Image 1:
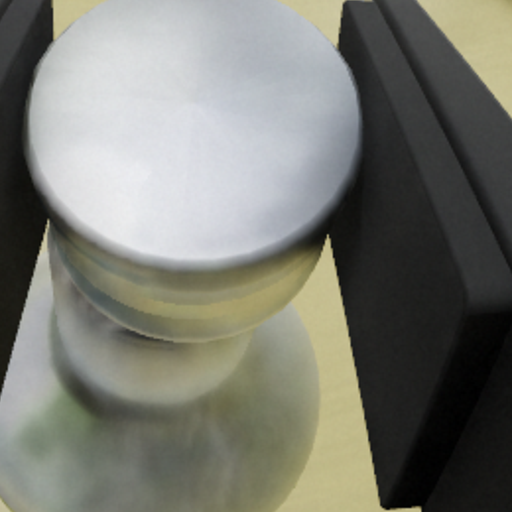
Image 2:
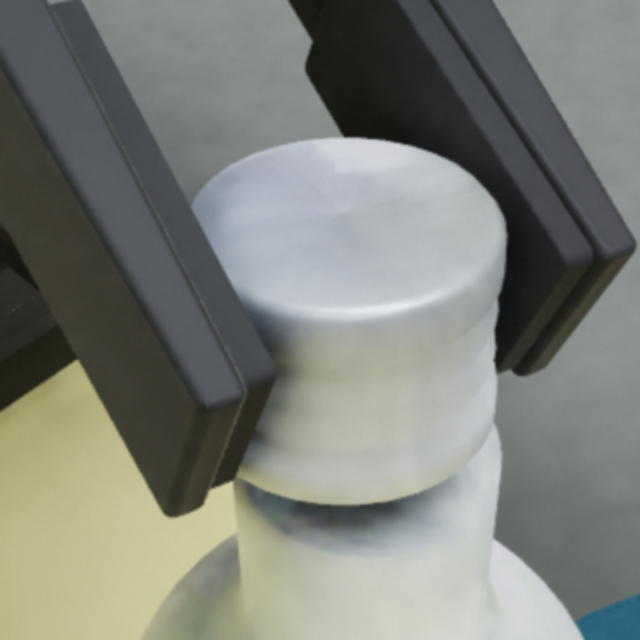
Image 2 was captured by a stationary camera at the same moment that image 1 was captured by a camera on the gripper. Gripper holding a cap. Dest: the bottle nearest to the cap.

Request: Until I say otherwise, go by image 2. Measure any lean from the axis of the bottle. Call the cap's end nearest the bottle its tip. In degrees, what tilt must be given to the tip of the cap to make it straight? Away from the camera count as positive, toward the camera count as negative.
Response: +8°
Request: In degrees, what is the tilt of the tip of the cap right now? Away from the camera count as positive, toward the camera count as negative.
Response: -8°
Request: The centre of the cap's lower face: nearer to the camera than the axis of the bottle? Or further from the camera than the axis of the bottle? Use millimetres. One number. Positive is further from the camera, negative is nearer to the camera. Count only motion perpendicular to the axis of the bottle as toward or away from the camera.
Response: -0.4
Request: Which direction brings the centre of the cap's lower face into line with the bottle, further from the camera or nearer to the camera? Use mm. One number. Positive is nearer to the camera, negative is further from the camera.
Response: -0.4
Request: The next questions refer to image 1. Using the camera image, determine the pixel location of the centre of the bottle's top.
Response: (165, 237)
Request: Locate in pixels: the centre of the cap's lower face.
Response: (189, 214)
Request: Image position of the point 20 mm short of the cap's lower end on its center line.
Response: (193, 118)
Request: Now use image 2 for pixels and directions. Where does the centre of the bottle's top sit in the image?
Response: (365, 448)
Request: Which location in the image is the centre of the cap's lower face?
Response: (343, 407)
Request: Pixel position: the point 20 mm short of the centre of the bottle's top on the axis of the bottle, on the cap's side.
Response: (366, 306)
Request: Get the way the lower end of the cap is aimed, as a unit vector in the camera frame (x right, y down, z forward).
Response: [0.04, 0.83, 0.56]
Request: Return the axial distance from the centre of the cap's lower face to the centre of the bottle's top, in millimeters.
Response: 6.6 mm
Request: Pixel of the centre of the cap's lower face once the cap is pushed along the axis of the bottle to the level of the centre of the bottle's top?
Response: (343, 451)
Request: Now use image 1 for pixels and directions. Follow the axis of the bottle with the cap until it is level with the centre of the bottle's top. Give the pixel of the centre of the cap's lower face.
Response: (183, 244)
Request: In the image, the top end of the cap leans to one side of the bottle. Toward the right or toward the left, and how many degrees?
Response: Toward the left, 3°
